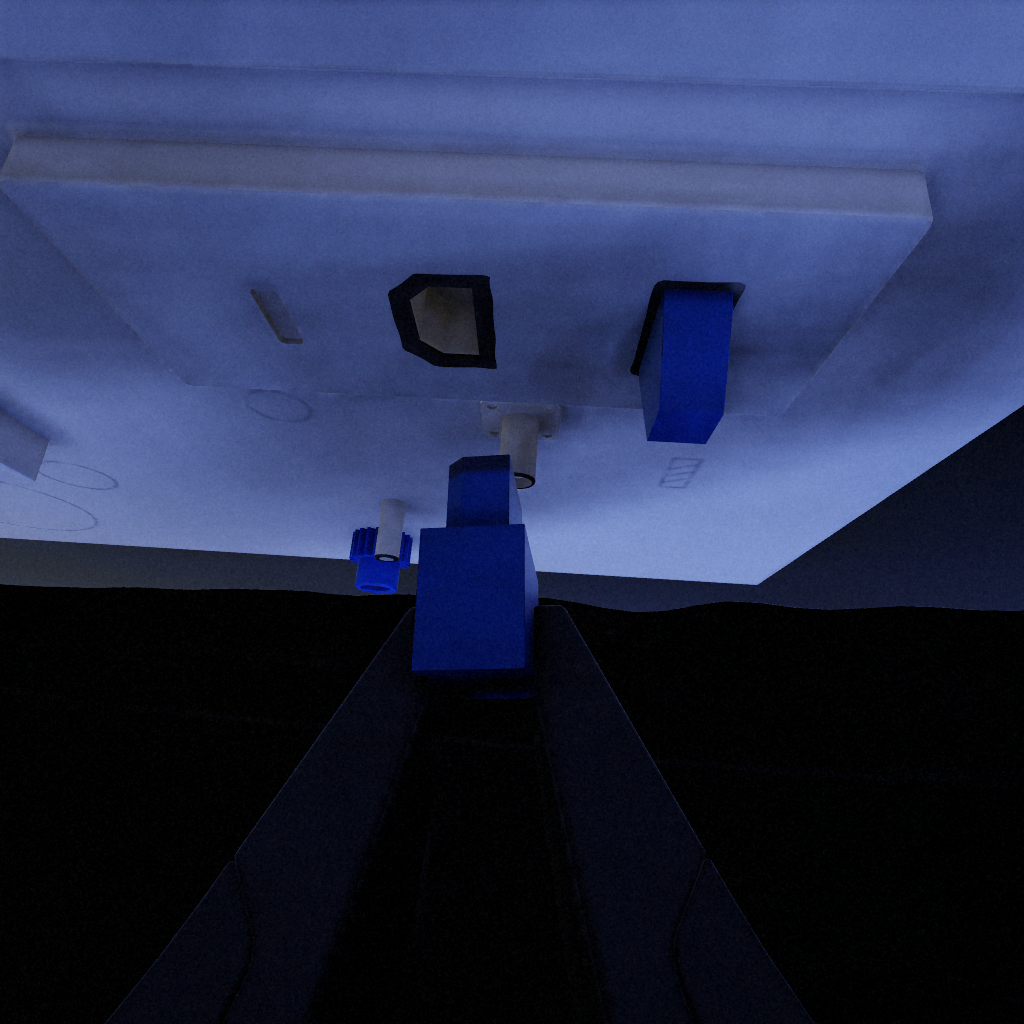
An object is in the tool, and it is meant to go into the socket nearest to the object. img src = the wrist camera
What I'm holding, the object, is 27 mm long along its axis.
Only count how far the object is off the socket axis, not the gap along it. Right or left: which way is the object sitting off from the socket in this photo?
right

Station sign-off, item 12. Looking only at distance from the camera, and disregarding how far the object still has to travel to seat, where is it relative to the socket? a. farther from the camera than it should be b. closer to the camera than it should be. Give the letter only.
b

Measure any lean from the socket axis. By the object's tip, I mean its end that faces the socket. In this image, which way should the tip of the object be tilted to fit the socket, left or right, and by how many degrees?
Right, 3 degrees

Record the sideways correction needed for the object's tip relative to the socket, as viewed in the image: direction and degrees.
Right, 3°

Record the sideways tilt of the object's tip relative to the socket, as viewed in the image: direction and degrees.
Left, 3°

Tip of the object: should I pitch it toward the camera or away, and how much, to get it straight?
Toward, 5°

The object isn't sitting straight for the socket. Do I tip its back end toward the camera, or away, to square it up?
Away

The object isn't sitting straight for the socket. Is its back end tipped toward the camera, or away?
Toward
